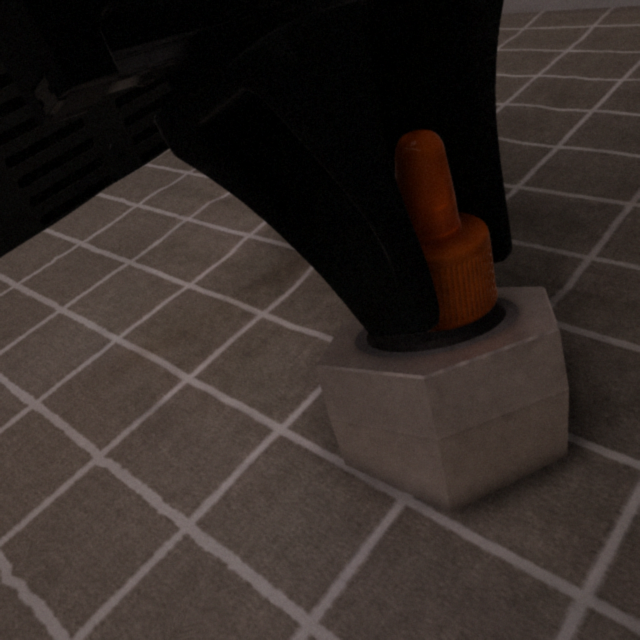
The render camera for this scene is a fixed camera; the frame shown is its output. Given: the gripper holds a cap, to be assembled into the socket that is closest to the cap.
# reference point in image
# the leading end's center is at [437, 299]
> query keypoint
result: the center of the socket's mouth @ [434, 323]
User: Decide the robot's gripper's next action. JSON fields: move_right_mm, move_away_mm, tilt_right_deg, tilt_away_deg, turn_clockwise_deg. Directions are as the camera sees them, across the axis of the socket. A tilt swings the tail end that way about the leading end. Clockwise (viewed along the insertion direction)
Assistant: {"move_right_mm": -2.1, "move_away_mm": -3.1, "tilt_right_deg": -4, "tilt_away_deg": 15, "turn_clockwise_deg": 0}
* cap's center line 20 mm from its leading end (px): [429, 233]
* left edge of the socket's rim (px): [366, 337]
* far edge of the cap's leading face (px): [432, 272]
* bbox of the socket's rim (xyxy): [366, 299, 506, 352]
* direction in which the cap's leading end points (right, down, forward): [0.20, 0.83, 0.51]
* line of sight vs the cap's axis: 59°
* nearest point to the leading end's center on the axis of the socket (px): [430, 304]
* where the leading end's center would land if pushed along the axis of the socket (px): [441, 318]
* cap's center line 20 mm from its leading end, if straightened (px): [422, 228]
